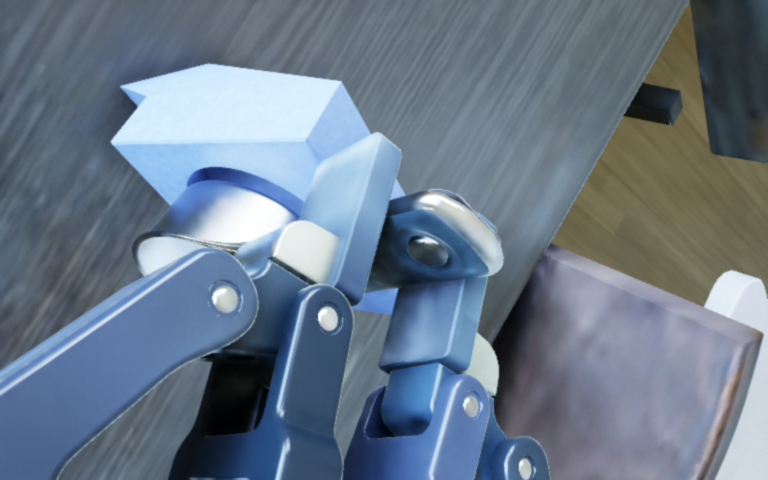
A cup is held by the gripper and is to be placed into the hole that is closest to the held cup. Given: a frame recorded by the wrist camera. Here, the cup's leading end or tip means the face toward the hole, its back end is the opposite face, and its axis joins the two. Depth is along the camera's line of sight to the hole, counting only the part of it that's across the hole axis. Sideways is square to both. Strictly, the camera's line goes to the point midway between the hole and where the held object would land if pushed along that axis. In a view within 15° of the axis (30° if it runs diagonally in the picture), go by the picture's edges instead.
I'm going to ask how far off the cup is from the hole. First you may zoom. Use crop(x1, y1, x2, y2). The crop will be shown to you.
crop(130, 90, 400, 360)
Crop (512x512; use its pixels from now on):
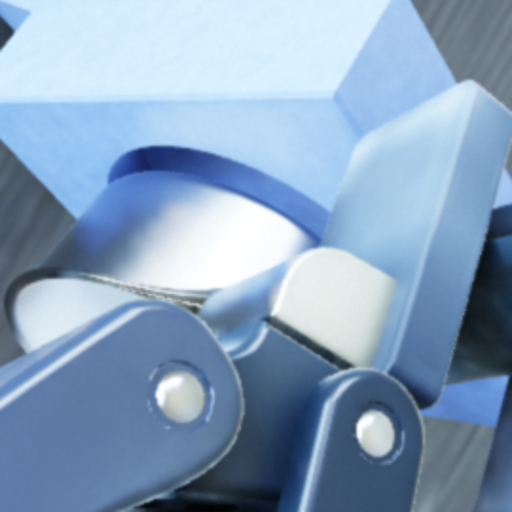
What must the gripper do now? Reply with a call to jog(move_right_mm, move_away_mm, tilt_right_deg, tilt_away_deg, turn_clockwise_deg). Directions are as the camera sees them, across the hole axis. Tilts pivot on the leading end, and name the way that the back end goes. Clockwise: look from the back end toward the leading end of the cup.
jog(0.7, -3.0, 0, 2, 0)
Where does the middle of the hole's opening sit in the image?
(256, 259)
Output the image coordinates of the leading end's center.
(243, 273)
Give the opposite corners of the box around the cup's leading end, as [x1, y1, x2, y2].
[102, 165, 385, 365]
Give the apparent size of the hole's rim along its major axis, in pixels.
336
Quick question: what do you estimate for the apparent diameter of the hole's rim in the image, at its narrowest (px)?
143
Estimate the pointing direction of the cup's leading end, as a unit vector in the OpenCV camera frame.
[0.36, -0.77, 0.52]
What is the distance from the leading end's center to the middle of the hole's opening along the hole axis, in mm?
2.2
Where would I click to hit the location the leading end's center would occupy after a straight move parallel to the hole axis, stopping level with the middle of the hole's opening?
(249, 263)
